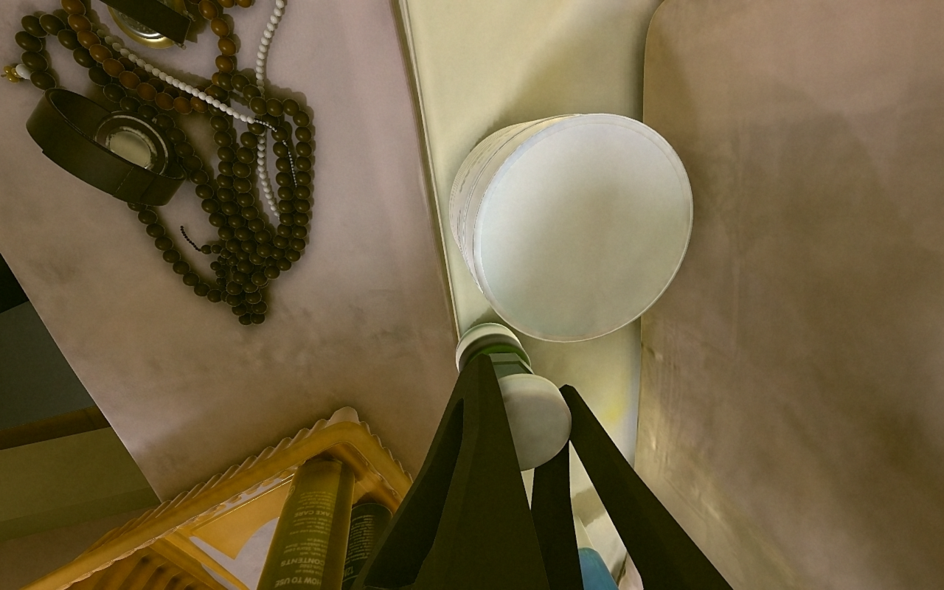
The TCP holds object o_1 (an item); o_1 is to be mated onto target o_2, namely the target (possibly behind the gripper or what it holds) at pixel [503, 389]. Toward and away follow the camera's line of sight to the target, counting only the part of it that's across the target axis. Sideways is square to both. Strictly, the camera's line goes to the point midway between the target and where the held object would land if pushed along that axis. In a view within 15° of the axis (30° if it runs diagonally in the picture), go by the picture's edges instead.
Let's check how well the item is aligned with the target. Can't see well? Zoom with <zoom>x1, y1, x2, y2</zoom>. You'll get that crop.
<zoom>410, 310, 600, 500</zoom>
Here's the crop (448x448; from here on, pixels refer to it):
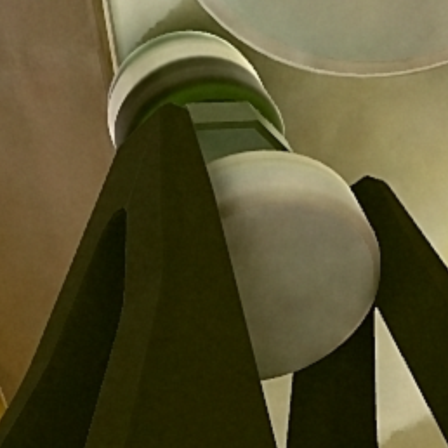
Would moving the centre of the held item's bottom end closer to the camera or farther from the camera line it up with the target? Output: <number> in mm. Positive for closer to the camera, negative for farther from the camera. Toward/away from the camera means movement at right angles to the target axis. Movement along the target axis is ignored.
-7.7
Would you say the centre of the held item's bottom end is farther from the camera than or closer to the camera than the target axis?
closer
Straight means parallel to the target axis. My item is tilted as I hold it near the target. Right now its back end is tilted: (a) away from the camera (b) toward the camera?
a
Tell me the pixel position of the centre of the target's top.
[219, 188]
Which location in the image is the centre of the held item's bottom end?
[246, 247]
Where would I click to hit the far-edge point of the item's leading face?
[280, 324]
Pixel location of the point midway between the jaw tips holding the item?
[254, 161]
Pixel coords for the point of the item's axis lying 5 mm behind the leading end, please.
[256, 273]
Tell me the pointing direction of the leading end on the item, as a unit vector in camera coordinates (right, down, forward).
[-0.16, -0.41, 0.90]
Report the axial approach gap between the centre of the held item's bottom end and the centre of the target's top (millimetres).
23.5 mm
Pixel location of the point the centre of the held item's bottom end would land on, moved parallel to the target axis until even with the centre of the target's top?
[205, 152]
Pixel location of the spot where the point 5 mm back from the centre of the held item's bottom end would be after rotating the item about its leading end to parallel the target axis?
[257, 271]
